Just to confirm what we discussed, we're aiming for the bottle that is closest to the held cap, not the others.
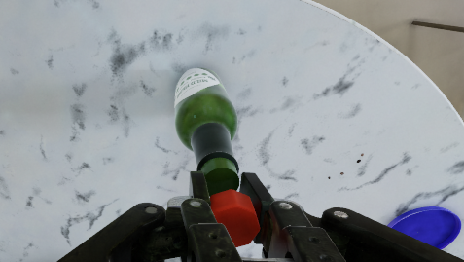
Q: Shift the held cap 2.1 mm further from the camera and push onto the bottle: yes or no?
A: No. That move goes the wrong way. Swing the held cap's rear end 5° further from the camera, pivoting on its leading end. Move the held cap 2.1 mm nearer to the camera. Then push it straight on.
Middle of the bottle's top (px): [220, 184]
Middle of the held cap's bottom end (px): [228, 211]
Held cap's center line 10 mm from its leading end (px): [231, 223]
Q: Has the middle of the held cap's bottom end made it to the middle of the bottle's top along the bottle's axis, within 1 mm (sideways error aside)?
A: No
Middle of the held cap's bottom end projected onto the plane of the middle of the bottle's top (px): [222, 186]
